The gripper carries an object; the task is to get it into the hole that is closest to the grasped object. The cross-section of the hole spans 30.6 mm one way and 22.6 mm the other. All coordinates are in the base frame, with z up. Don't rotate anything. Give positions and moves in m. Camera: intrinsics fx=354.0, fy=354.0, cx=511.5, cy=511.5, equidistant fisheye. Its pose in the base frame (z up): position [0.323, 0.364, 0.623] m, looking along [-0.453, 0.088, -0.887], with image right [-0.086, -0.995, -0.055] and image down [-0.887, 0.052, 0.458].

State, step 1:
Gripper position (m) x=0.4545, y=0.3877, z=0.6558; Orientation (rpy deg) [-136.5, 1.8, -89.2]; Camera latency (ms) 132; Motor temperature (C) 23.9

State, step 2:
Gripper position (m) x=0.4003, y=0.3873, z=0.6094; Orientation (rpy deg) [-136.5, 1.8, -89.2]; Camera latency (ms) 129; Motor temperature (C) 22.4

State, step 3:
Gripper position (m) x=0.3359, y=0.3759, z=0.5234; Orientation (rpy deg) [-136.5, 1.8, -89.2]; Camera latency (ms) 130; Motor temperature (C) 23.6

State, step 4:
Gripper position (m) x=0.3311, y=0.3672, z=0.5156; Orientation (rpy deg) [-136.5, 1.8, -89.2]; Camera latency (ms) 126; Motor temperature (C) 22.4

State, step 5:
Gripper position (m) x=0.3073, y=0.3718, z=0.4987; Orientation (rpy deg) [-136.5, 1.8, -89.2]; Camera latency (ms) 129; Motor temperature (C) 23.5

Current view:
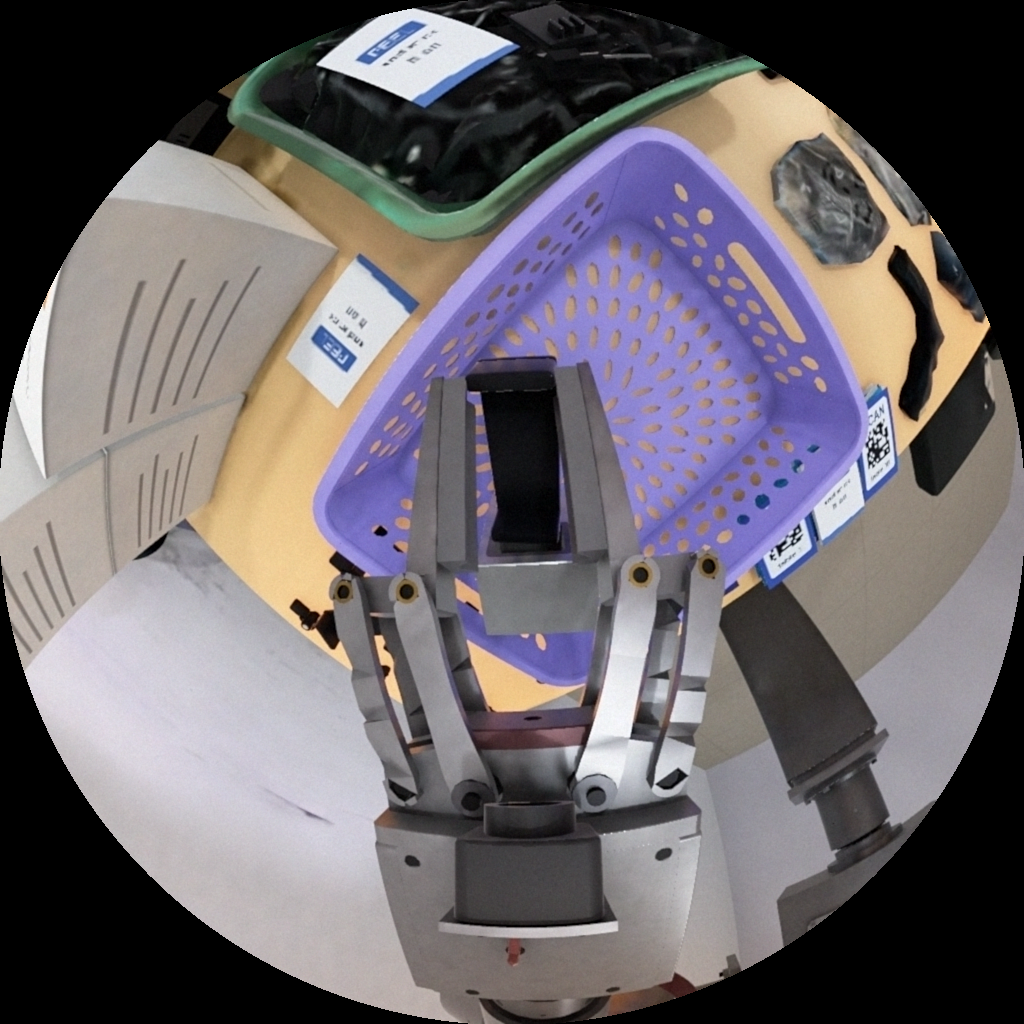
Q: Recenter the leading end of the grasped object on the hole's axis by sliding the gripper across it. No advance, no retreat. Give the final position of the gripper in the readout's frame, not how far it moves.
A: x=0.3073, y=0.3708, z=0.5034
